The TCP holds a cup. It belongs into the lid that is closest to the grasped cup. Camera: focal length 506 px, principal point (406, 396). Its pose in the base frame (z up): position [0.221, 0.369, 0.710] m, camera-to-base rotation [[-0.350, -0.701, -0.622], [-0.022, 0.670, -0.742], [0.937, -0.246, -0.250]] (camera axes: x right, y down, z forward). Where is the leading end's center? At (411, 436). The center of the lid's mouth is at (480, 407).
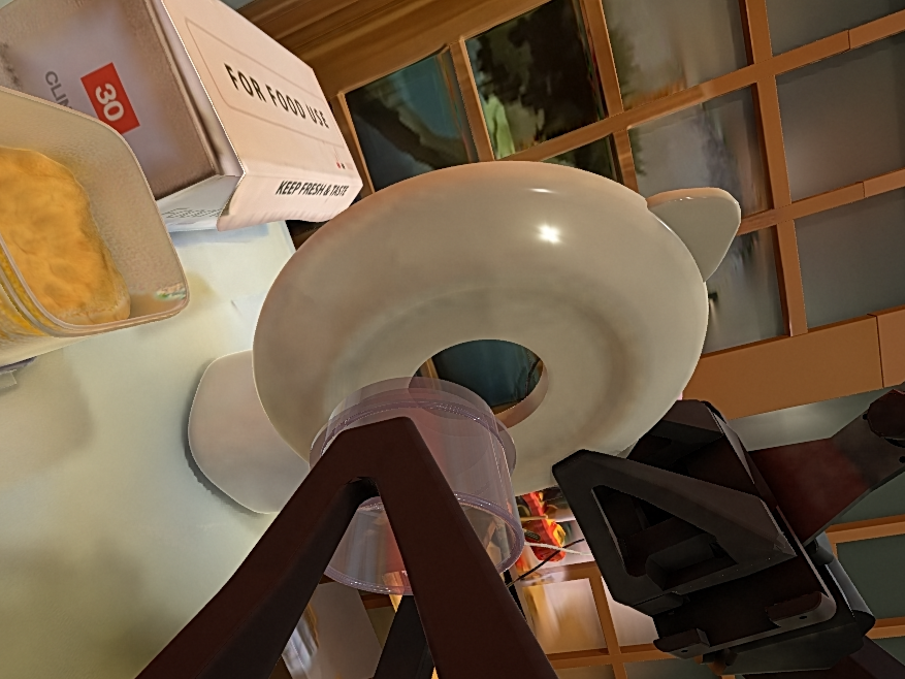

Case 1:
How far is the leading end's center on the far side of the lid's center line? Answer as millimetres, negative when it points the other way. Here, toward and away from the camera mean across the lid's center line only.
-25.6
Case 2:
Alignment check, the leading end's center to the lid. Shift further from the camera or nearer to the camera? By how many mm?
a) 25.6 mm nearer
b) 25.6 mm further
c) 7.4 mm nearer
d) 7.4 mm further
b
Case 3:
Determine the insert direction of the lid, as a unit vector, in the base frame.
[0.11, -0.99, -0.04]
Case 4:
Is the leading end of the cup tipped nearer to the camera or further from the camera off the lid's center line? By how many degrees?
0.6° further
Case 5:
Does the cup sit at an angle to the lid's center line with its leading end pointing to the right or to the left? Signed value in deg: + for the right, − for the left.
1.7
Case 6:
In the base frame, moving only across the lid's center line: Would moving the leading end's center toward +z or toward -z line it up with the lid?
+z
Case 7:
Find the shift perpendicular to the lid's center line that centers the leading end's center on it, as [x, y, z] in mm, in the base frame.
[-28.8, -3.7, 13.7]
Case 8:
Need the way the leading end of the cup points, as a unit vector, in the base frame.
[0.09, -1.00, -0.01]
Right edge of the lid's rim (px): (631, 386)
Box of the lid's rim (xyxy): [331, 283, 632, 488]
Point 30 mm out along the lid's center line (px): (497, 491)
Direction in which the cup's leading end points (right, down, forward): [-0.02, -0.73, 0.68]
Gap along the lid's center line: 27.8 mm
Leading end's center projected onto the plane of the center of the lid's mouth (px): (406, 356)
